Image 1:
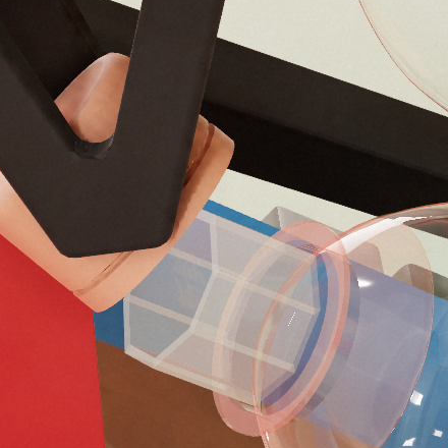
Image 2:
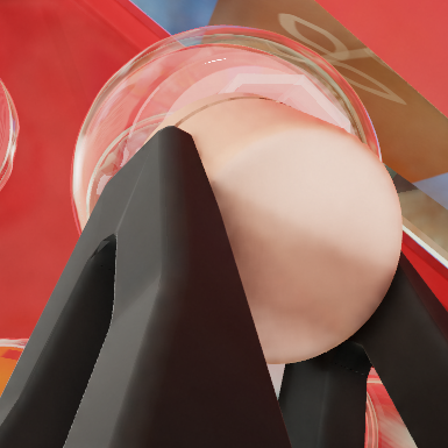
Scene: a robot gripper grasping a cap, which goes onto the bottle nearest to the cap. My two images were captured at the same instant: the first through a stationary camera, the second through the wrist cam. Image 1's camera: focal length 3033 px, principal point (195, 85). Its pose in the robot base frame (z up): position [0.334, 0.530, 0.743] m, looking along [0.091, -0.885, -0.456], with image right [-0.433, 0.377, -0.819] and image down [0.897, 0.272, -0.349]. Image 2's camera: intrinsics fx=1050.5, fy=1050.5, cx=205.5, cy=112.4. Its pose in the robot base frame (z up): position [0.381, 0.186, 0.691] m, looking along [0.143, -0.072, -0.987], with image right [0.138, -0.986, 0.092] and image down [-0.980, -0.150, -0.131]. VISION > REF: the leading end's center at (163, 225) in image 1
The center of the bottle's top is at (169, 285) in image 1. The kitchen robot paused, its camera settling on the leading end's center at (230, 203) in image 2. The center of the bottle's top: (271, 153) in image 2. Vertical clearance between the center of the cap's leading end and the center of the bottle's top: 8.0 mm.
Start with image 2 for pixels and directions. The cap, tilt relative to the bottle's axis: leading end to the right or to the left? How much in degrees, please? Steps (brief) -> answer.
Leading end at (230, 203)
20 mm back along its center line: (296, 247)
If it were straight, that would be at (250, 195)
The difference has a component of 48.1 px to the right
At about 8.77 px/mm, that's 48.1 / 8.77 = 5.5 mm
Its tail end leans asin(5.5 / 20) = 16° that way, so its leading end points to the left
=> Left, 16 deg
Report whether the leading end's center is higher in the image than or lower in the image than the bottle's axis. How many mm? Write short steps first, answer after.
Leading end at (230, 203), bottle at (271, 153)
Gap along the axis ≈ 8.0 mm
Pushed straight on, it lands at (223, 206)
Its miss has a component of 53.4 px toward the bottom of the picture
Scale that way ≈ 7.18 px/mm
Offset = 53.4 / 7.18 = 7.4 mm
=> Lower, 7.4 mm
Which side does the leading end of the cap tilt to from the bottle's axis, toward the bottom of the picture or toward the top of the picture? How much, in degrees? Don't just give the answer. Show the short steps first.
Leading end at (230, 203)
20 mm back along its center line: (296, 247)
If it were straight, that would be at (250, 195)
The difference has a component of 51.2 px toward the bottom of the picture
At about 8.9 px/mm, that's 51.2 / 8.9 = 5.8 mm
Its tail end leans asin(5.8 / 20) = 17° that way, so its leading end points toward the top of the picture
=> Up, 17 deg
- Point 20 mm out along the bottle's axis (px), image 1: (47, 237)
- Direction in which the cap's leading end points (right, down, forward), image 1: [0.76, 0.63, 0.17]
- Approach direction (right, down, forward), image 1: [0.82, 0.35, 0.46]
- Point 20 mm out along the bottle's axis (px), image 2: (296, 138)
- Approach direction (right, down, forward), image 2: [-0.09, 0.13, 0.99]
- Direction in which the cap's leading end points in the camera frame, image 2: [-0.36, -0.17, 0.92]
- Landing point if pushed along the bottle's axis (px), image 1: (211, 244)
